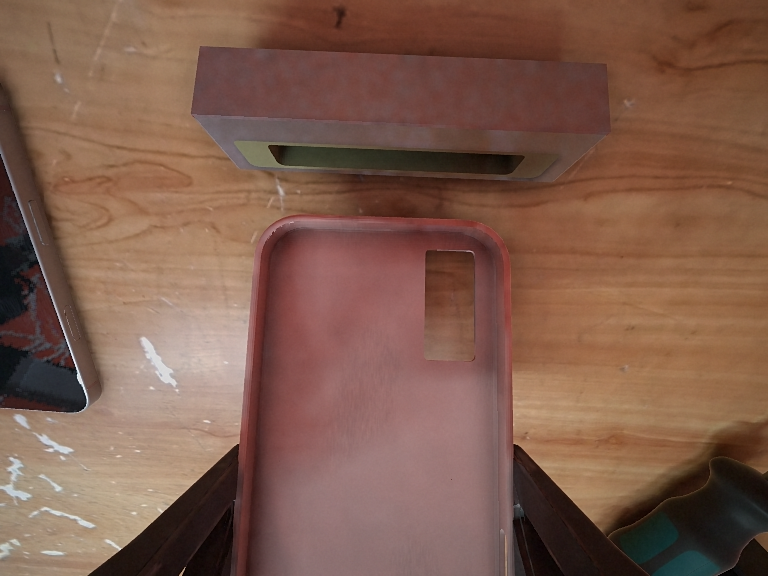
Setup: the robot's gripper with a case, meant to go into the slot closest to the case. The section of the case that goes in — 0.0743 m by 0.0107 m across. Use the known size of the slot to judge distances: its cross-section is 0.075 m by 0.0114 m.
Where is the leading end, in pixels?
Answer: [384, 221]
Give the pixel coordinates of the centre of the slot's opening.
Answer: [395, 160]
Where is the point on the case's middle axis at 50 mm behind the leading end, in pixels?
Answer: [379, 387]
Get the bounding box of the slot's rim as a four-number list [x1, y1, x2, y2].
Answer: [266, 144, 526, 175]
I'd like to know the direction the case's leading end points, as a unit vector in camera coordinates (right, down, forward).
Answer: [0.03, -0.99, 0.11]
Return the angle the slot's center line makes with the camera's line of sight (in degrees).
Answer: 60.0°
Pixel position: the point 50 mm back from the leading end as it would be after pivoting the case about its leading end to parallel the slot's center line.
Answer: [377, 388]
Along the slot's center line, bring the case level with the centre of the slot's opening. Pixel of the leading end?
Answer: [386, 166]
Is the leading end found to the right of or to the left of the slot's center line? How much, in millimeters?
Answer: left, 3 mm
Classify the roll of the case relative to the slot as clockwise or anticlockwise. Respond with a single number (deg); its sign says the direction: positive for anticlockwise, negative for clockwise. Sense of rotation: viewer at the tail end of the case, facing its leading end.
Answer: -0.5
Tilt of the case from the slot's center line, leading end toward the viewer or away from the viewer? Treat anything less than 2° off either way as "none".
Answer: none
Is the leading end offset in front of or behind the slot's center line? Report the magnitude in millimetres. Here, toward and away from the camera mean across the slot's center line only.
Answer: behind, 4 mm
